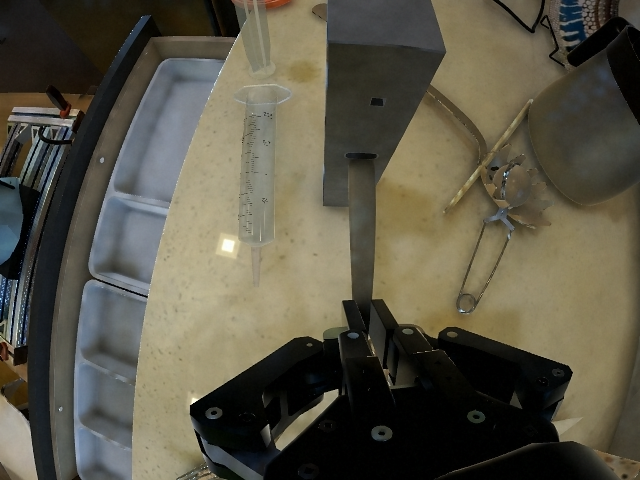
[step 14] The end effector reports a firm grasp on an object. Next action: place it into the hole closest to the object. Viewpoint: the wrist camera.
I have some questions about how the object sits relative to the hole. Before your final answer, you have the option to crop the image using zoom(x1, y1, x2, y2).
zoom(300, 130, 430, 260)
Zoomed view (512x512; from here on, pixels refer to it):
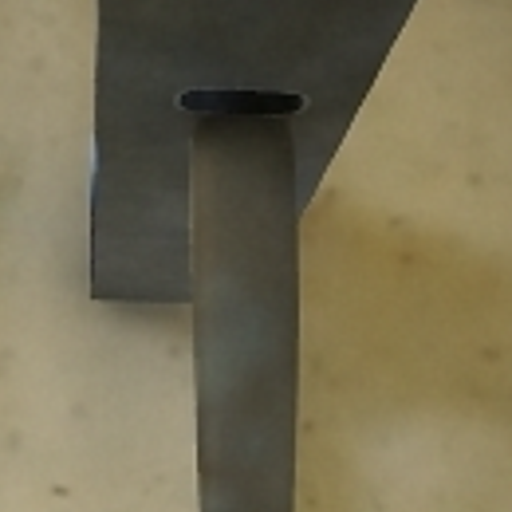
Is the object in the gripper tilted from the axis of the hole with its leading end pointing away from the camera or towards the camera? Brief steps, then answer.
If it were straight, the object would be seen about 66° from end-on
It's seen about 76° from end-on
Its back end leans 76 - 66 = 10° away from the camera, so its leading end points towards the camera
=> Towards
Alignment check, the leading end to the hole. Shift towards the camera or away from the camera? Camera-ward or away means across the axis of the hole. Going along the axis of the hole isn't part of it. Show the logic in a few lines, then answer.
Leading end at (241, 115), hole at (242, 101)
Gap along the axis ≈ 0.2 mm
Pushed straight in, it lands at (241, 113)
Its miss has a component of 11.7 px away from the camera
Scale that way ≈ 2.93 px/mm
Offset = 11.7 / 2.93 = 4.0 mm
=> Towards
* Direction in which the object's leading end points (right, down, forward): [0.00, -1.00, -0.01]
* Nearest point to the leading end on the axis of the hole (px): (242, 103)
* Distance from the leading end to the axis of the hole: 4.0 mm
